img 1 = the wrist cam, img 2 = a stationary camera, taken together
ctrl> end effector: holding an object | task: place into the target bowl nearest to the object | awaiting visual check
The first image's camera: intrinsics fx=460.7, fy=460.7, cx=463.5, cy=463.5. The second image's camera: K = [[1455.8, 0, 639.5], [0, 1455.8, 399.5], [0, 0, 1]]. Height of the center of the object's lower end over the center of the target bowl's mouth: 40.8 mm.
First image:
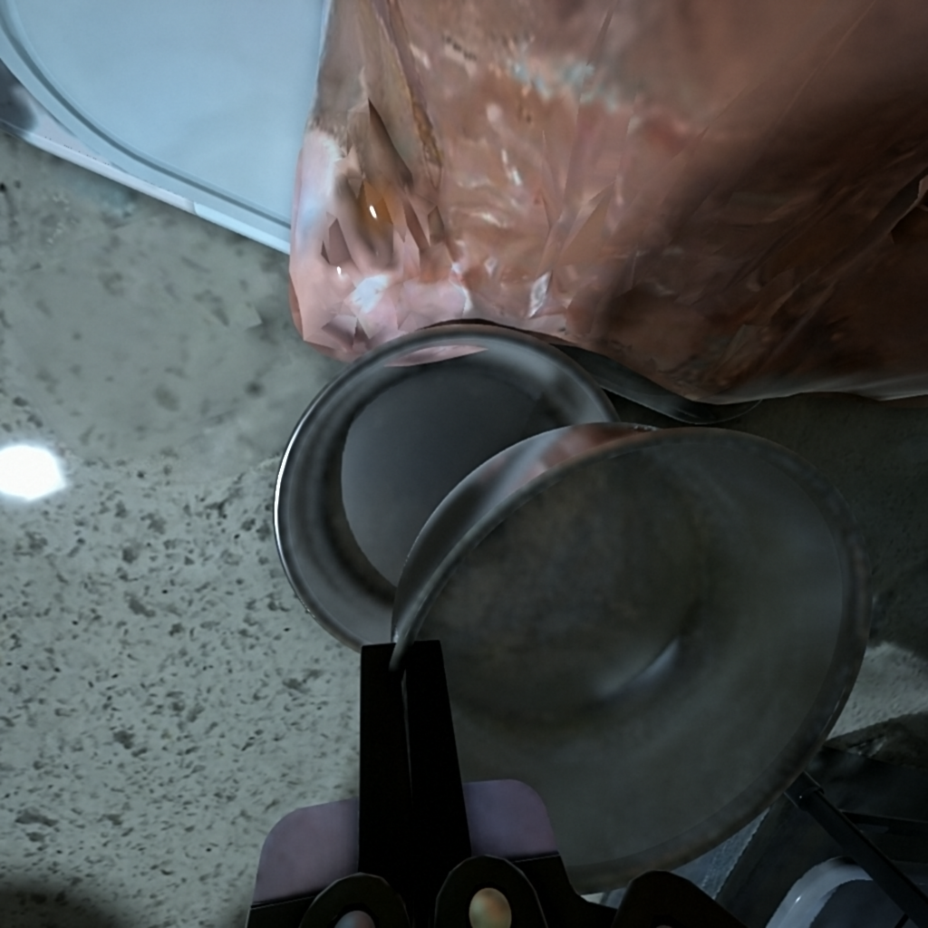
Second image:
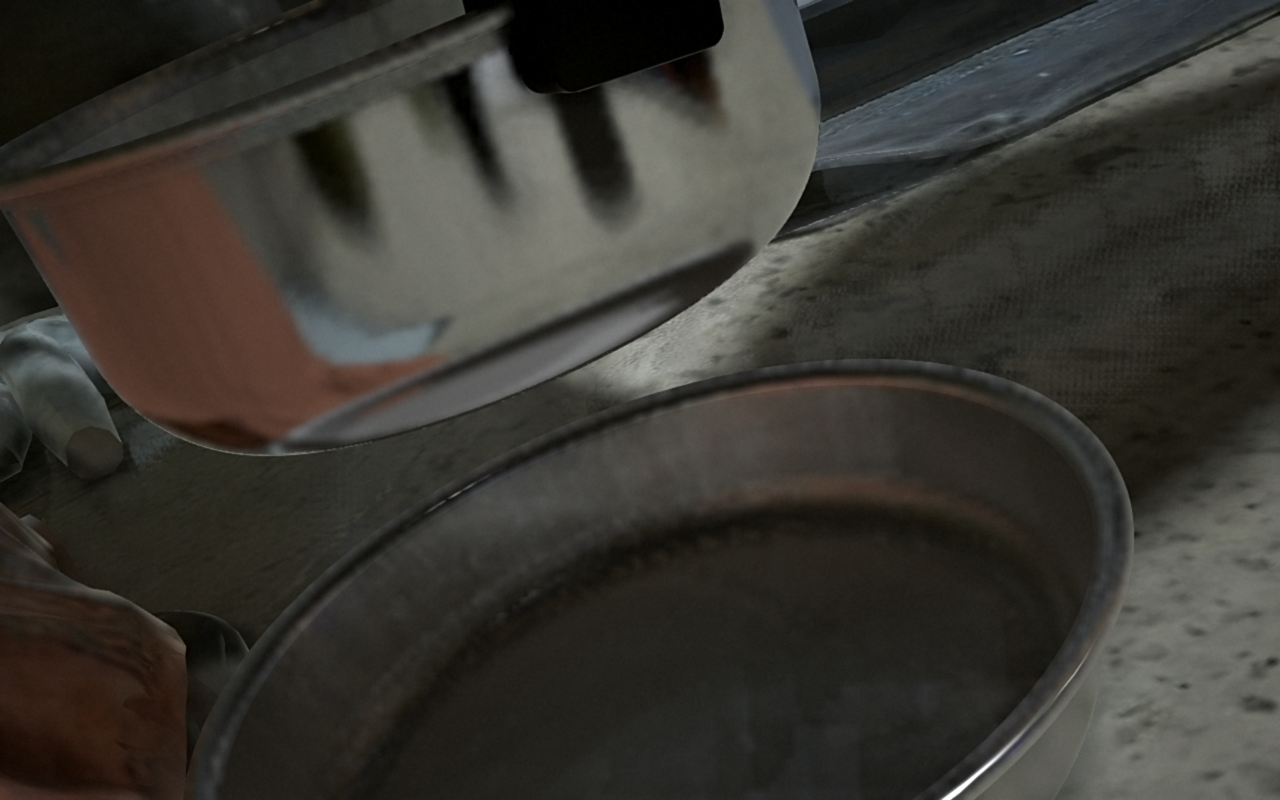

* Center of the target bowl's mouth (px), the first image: x=468, y=516
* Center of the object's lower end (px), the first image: x=565, y=589
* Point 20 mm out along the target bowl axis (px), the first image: x=482, y=539
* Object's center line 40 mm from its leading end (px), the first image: x=647, y=685
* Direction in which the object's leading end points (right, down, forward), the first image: [-0.22, -0.26, 0.94]
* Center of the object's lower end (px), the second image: x=495, y=293
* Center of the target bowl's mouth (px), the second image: x=633, y=591
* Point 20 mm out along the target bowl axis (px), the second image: x=582, y=470
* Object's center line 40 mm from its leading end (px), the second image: x=380, y=23
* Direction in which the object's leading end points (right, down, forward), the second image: [0.34, 0.86, 0.37]
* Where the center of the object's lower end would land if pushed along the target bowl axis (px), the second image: x=595, y=531
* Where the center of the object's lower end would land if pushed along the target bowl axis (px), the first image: x=520, y=533

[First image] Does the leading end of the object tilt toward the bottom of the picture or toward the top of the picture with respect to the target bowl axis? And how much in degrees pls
0 degrees

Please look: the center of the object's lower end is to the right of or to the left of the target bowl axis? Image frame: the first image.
Right

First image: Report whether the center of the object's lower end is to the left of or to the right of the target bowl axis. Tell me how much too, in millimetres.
Right, 19.9 mm

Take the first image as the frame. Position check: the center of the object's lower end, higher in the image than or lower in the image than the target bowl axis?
Lower

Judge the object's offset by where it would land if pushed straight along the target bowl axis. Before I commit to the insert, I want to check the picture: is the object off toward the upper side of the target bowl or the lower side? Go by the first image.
It's off toward the lower side in the picture.

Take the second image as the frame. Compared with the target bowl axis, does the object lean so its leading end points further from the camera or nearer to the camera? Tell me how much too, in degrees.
Nearer, 1 degree

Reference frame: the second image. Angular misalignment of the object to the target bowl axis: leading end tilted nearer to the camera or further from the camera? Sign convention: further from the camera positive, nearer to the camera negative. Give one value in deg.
-1
